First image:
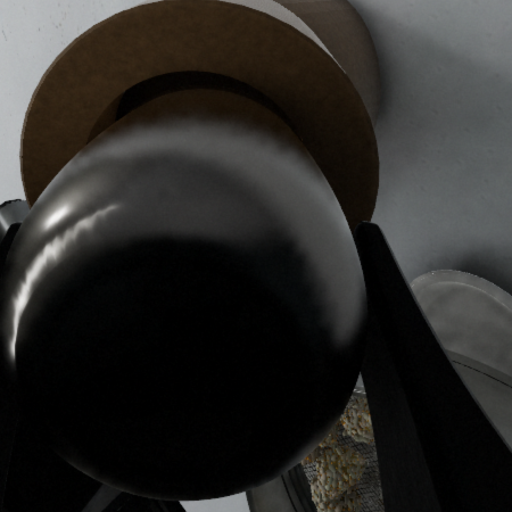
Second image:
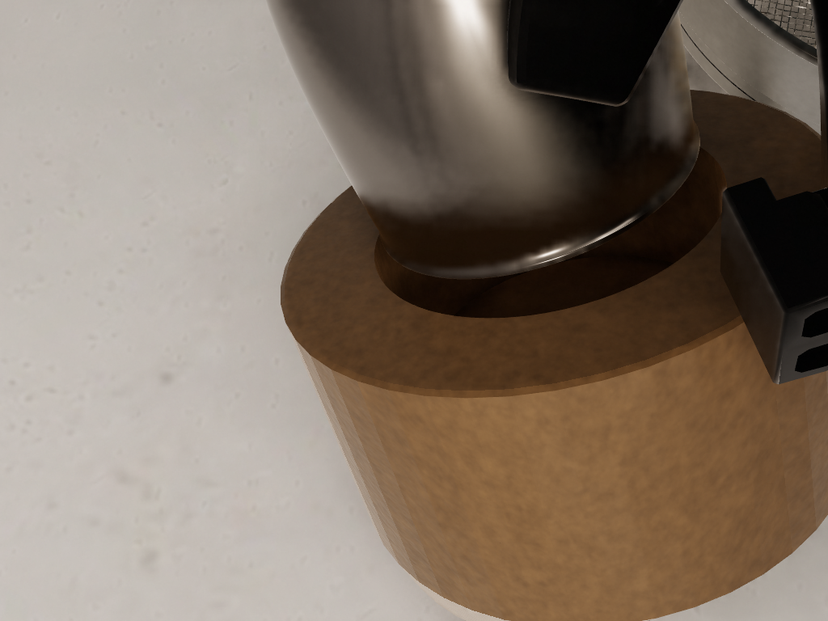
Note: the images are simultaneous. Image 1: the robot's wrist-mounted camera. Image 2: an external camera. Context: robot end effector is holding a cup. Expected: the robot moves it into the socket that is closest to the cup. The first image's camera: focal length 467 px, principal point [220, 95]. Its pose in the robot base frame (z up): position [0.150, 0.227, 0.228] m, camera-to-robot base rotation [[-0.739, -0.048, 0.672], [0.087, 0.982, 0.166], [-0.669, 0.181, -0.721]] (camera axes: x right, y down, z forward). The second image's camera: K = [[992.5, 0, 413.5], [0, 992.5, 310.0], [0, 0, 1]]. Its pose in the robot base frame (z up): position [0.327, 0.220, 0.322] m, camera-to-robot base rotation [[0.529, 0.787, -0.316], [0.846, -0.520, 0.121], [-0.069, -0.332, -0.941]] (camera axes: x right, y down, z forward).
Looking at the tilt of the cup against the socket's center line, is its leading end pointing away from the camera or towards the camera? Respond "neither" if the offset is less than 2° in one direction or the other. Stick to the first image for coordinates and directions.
away
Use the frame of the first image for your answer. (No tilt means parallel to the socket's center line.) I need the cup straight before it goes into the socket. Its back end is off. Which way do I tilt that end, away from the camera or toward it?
Away from the camera.
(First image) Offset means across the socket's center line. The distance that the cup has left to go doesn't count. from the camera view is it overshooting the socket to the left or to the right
to the right
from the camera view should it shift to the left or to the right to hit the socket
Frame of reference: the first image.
to the left
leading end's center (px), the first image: [204, 192]
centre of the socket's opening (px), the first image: [195, 182]
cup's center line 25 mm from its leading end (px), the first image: [197, 231]
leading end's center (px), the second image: [534, 182]
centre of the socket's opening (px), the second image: [543, 211]
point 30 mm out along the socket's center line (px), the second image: [511, 81]
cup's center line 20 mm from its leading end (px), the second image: [505, 98]
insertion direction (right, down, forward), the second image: [0.27, 0.80, 0.53]
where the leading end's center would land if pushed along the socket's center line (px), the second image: [539, 203]
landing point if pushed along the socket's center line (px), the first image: [206, 184]
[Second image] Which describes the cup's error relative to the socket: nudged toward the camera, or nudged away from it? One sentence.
It's nudged away from the camera.
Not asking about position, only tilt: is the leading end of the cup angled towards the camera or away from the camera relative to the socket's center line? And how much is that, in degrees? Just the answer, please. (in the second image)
0°
